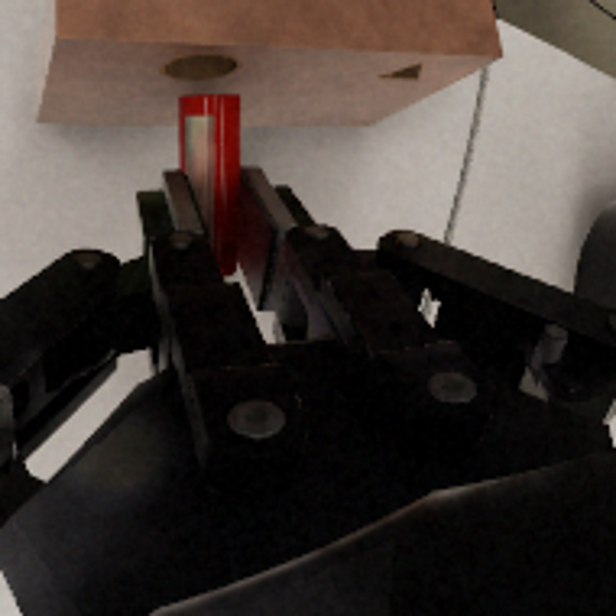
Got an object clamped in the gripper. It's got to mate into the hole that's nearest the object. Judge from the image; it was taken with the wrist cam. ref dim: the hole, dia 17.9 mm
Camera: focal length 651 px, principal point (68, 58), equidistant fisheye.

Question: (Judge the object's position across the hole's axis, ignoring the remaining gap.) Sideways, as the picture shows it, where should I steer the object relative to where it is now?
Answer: Further left

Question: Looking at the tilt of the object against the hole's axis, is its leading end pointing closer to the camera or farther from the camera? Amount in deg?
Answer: closer, 15.1 deg

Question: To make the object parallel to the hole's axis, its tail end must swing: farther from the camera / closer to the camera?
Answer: closer

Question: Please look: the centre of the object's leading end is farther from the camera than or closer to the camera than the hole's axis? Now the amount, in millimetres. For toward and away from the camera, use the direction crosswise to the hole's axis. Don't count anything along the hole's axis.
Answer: Hard to tell from this view: somewhere between 3 mm farther and 14 mm farther. I'd look again from closer, or from another side.

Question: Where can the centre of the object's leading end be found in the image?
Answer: (208, 95)

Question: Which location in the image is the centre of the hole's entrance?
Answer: (200, 67)

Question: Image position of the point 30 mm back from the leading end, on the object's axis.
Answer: (209, 211)

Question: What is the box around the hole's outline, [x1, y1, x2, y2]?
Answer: [164, 55, 236, 78]

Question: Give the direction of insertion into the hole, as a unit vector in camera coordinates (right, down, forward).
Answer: [0.00, -0.94, 0.34]

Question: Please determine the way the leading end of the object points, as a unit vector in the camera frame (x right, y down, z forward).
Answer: [-0.01, -1.00, 0.08]

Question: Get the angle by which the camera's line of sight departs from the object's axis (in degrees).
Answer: 89.1 deg

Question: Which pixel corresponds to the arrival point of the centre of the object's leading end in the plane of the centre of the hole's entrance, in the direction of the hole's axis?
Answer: (207, 79)

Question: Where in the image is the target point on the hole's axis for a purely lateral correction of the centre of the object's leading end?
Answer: (201, 84)

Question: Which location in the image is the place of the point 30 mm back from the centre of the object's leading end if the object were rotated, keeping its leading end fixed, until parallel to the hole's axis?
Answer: (215, 212)
